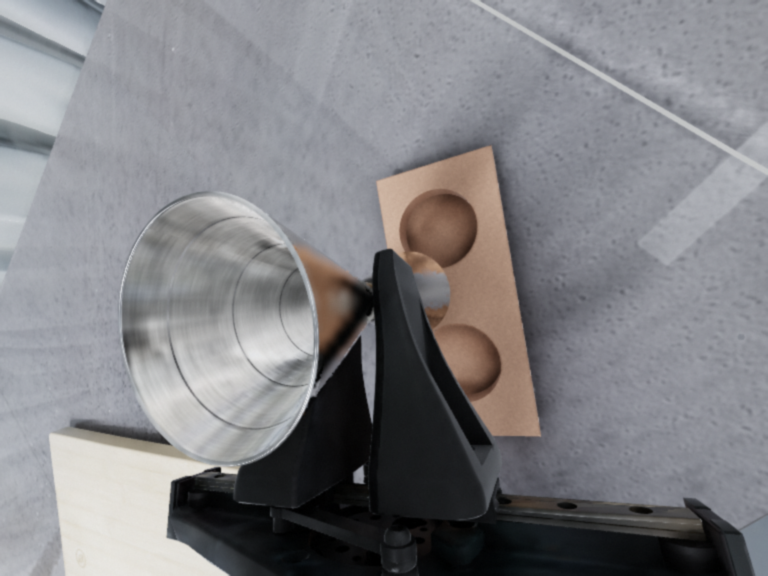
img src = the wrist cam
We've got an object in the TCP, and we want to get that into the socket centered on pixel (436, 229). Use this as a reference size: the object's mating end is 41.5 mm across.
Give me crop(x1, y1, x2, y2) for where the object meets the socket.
crop(50, 70, 480, 500)
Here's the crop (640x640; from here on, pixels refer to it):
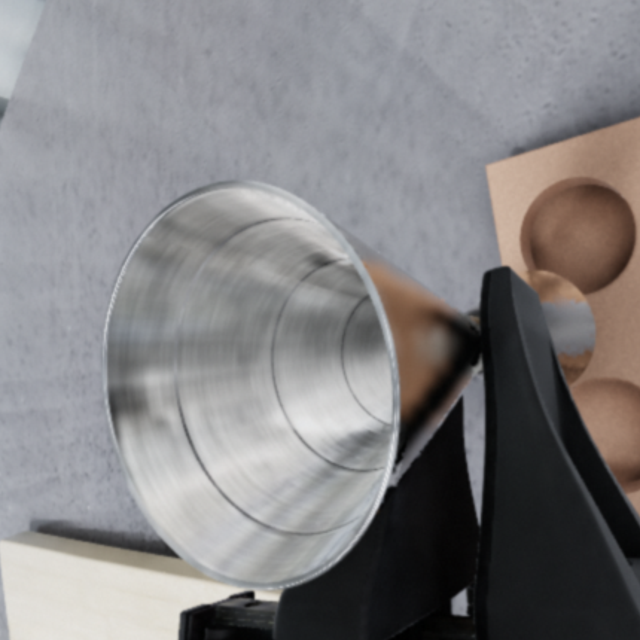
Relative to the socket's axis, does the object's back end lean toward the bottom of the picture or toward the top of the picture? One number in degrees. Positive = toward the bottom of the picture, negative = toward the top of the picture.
-1
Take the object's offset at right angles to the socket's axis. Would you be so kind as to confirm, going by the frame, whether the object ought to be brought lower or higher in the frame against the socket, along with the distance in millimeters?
Higher, 35.2 mm
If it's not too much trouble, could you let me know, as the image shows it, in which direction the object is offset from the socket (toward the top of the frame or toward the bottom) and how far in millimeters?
Toward the bottom of the frame, 35.2 mm
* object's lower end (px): (533, 333)
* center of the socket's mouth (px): (575, 236)
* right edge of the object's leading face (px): (596, 335)
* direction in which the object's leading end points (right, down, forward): [0.38, -0.04, 0.92]
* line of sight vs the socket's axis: 15 degrees
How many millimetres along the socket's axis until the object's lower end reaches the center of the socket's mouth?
Unclear when looking along the axis: probably 27 to 47 mm. A look from the side would help.
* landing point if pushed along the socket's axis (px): (559, 327)
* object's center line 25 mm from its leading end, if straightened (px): (505, 339)
